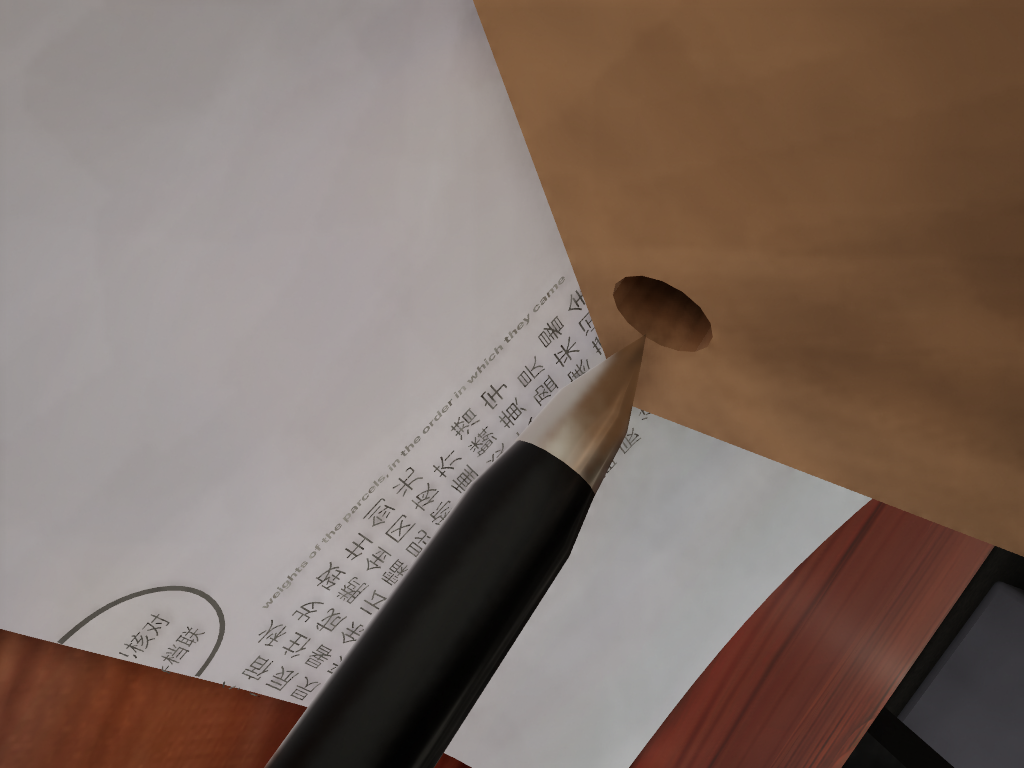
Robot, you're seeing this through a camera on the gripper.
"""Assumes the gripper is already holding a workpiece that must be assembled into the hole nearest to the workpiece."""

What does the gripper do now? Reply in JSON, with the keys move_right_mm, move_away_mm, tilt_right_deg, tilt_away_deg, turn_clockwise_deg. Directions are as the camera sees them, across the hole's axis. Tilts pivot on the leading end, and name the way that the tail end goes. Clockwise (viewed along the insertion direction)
{"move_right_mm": 0.2, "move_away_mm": -0.4, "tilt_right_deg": 1, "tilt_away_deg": -2, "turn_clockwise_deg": 0}

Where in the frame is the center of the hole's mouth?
x=661, y=315

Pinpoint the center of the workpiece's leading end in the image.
x=646, y=333

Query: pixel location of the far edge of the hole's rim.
x=646, y=337

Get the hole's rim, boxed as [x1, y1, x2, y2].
[612, 276, 712, 351]

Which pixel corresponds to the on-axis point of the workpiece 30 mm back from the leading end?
x=445, y=629

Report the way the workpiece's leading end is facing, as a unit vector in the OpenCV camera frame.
[0.57, -0.77, 0.30]

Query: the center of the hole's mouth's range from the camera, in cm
6.4 cm

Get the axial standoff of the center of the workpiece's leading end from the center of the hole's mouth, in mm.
2.2 mm

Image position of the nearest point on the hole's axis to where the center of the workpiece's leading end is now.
x=649, y=333

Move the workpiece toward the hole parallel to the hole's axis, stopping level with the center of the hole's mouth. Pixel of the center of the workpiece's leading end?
x=658, y=315

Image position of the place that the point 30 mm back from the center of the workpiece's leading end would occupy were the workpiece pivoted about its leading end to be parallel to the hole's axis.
x=448, y=632
